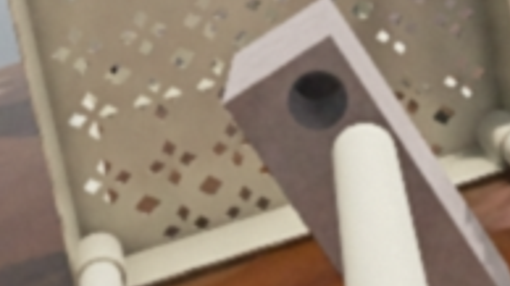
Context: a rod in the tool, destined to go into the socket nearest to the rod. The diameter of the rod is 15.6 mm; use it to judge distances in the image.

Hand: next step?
Tilt the rod's tail end 4.9° toward the camera, pivoting on its leading end. Move the rod 10.9 mm left and 3.5 mm toward the camera. Then slide it straight in.
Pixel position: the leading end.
[363, 152]
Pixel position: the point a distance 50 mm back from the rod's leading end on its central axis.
[381, 258]
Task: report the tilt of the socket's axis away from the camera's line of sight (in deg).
17.3°
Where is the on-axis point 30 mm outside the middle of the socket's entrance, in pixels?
[318, 136]
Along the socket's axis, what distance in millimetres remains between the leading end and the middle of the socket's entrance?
34.7 mm
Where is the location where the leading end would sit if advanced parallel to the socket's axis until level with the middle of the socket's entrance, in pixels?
[358, 109]
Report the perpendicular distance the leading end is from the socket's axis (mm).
11.5 mm
